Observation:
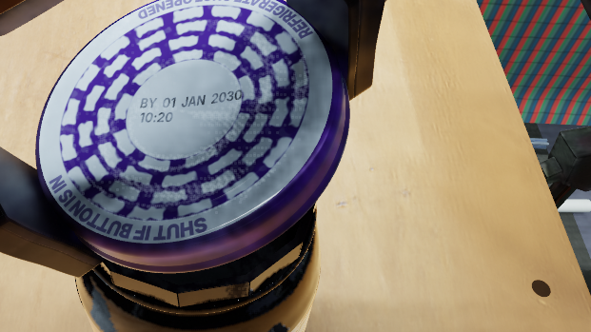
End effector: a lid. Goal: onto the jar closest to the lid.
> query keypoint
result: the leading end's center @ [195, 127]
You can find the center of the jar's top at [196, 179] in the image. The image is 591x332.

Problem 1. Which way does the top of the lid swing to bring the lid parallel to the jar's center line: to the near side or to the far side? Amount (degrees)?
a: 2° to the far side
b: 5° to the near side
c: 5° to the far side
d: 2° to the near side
c

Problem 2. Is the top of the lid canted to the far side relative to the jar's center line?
no

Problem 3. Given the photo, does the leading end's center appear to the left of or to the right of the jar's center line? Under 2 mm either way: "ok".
ok

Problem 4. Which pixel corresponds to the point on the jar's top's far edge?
[191, 91]

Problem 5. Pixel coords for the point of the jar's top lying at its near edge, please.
[202, 292]

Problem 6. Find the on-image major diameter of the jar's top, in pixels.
250 px

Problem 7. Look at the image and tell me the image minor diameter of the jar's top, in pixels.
198 px

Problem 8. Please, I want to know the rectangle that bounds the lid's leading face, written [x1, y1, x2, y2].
[53, 12, 350, 274]

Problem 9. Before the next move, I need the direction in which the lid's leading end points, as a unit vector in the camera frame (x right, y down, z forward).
[0.22, 0.46, 0.86]

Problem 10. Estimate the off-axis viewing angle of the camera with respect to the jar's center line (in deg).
37°

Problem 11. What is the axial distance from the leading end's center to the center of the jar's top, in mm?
19 mm

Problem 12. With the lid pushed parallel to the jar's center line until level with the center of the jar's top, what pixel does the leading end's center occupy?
[197, 180]

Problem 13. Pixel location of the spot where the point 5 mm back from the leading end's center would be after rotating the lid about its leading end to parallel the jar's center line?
[194, 111]
